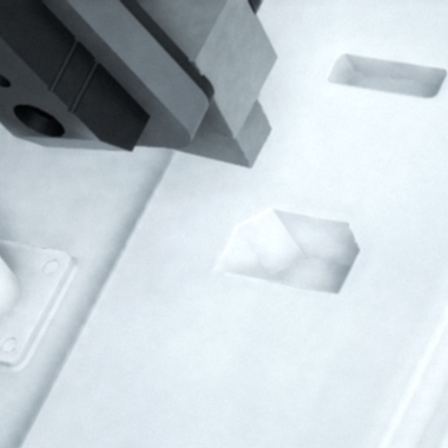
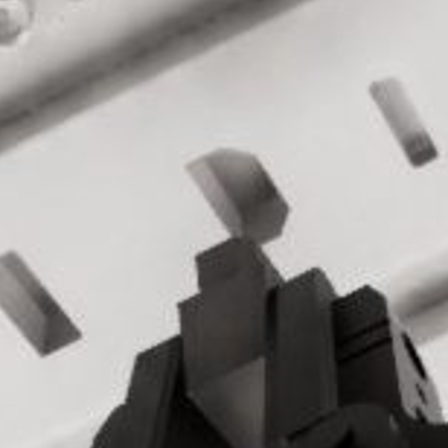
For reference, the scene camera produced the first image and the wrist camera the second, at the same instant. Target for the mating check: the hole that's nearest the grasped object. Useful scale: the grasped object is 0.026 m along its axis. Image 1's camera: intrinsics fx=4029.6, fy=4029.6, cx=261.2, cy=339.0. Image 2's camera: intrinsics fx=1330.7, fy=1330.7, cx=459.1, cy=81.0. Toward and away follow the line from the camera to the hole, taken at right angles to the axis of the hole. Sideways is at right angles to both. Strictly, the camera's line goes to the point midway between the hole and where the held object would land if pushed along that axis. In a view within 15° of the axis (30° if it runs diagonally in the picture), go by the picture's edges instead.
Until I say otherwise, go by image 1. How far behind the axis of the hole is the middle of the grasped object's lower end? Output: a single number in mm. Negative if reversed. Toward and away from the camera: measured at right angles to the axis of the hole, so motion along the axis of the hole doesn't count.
1.7

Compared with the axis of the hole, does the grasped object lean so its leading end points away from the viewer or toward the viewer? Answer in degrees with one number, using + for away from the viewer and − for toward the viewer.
5.2

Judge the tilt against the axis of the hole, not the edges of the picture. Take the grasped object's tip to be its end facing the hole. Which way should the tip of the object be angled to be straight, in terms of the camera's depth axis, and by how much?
Toward the camera, 5.2°

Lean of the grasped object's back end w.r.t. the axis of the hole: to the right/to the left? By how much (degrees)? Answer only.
Right, 4.1°

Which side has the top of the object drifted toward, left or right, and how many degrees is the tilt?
Right, 4.1°
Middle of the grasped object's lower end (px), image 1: [206, 127]
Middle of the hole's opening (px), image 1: [291, 248]
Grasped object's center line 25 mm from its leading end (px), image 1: [141, 6]
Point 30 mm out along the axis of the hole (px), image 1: [195, 109]
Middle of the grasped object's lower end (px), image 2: [250, 282]
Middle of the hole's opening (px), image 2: [242, 196]
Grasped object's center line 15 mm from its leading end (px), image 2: [263, 359]
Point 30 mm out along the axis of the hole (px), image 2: [252, 315]
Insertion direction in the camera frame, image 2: [-0.19, -0.45, 0.87]
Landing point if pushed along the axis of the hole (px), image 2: [242, 187]
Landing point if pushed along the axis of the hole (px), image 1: [284, 241]
